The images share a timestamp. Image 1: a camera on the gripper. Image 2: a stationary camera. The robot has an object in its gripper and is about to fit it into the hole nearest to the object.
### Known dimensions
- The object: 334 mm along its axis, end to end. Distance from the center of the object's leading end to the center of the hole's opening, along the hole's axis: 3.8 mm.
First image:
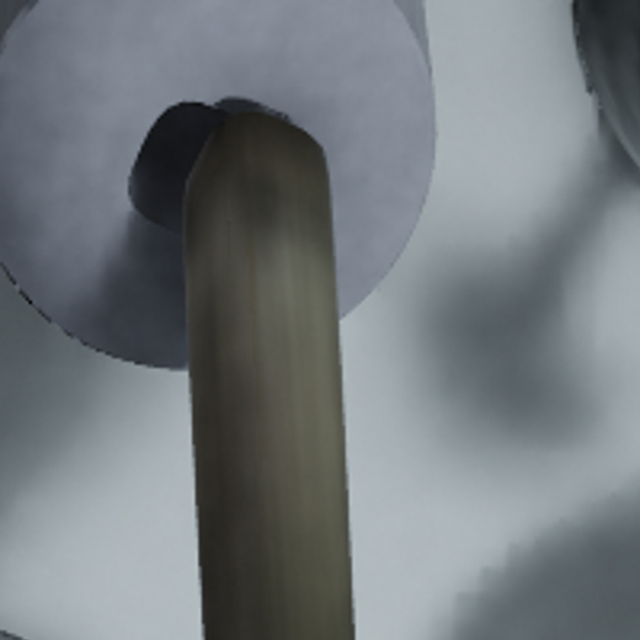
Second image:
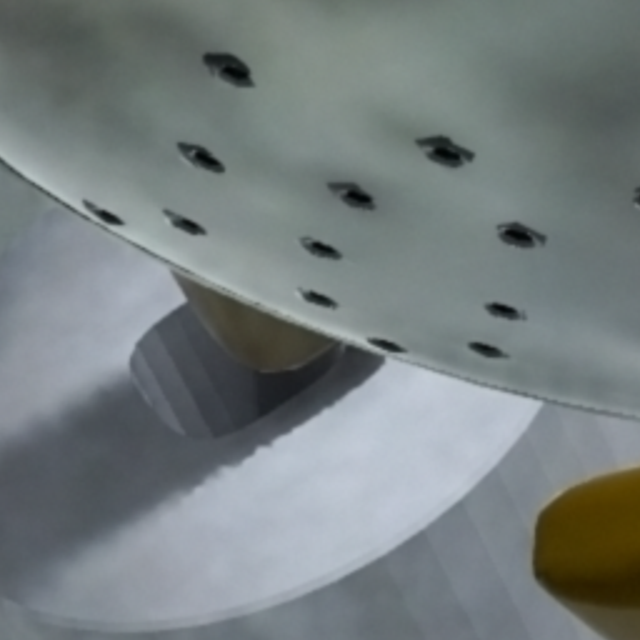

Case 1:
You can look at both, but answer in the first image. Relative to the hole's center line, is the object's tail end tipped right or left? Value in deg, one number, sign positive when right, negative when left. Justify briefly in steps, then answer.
Leading end at (255, 164)
50 mm back along its center line: (266, 429)
If it were straight, that would be at (267, 422)
The difference has a component of 1.1 px left
At about 7.58 px/mm, that's 1.1 / 7.58 = 0.1 mm
Its tail end leans asin(0.1 / 50) = 0° that way
=> 0
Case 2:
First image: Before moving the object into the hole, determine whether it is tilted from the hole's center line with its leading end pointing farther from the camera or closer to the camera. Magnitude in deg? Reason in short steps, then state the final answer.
If it were straight, the object would be seen about 35° from end-on
It's seen about 37° from end-on
Its tail end leans 37 - 35 = 2° farther from the camera, so its leading end points closer to the camera
=> closer, 2°
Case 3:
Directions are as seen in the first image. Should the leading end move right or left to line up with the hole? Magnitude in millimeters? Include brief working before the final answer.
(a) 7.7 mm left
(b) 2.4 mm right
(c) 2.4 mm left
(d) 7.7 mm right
Leading end at (255, 164), hole at (202, 175)
Gap along the axis ≈ 3.8 mm
Pushed straight in, it lands at (254, 147)
Its miss has a component of 53.1 px right
Scale that way ≈ 6.89 px/mm
Offset = 53.1 / 6.89 = 7.7 mm
=> a
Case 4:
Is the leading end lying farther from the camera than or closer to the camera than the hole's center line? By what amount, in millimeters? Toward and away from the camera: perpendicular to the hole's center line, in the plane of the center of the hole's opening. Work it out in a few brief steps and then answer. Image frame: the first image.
The first image: leading end at (255, 164), hole at (202, 175)
The second image: leading end at (308, 307), hole at (238, 349)
Let g be the gap along the axis, d the offset away from the first image's camera, and s the offset to the right in the first image
s ≈ 7.7 mm
In the first image it looks -0.8 mm out along the axis: 0.58 g + 0.81 d - 0.02 s = -0.8
In the second image it looks 0.4 mm out along the axis: 0.77 g - 0.4 d - 0.5 s = 0.4
Solving: g = 3.7 mm, d = -3.5 mm
=> closer, 3.5 mm
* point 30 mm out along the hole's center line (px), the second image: (118, 122)
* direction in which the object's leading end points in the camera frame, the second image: [0.36, 0.66, 0.66]
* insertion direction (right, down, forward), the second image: [0.35, 0.67, 0.65]
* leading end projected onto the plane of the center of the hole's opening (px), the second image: (322, 335)
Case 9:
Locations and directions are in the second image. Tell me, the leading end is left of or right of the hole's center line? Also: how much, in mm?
right, 7.5 mm
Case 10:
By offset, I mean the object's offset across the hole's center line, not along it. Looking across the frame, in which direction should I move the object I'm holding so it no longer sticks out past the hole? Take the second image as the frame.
To the left.
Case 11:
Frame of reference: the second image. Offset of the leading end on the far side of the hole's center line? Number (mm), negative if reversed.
-3.8
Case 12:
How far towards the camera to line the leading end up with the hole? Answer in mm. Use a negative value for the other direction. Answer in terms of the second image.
-3.8
